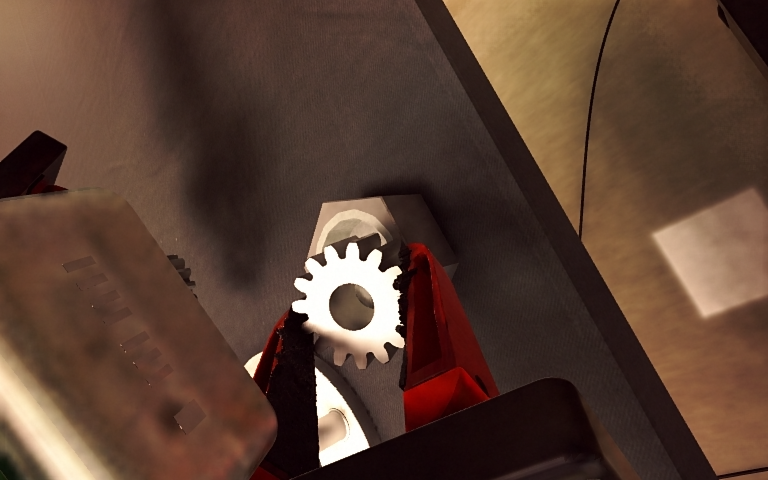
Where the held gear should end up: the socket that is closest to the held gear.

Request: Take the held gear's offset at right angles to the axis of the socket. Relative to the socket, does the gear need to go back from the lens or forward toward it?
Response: Back from the lens, 19 mm.
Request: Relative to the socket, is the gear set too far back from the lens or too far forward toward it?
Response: Too far forward toward the lens, 19 mm.
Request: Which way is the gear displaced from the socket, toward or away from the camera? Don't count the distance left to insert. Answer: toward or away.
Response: toward
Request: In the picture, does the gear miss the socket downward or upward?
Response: It misses downward in the picture.
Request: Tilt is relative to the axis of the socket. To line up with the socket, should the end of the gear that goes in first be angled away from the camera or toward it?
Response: toward
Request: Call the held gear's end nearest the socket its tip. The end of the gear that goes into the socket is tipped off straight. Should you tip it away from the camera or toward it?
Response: toward
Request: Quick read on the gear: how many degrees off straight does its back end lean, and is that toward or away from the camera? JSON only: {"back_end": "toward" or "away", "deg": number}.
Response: {"back_end": "toward", "deg": 24}
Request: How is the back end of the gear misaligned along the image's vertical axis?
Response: Tilted down
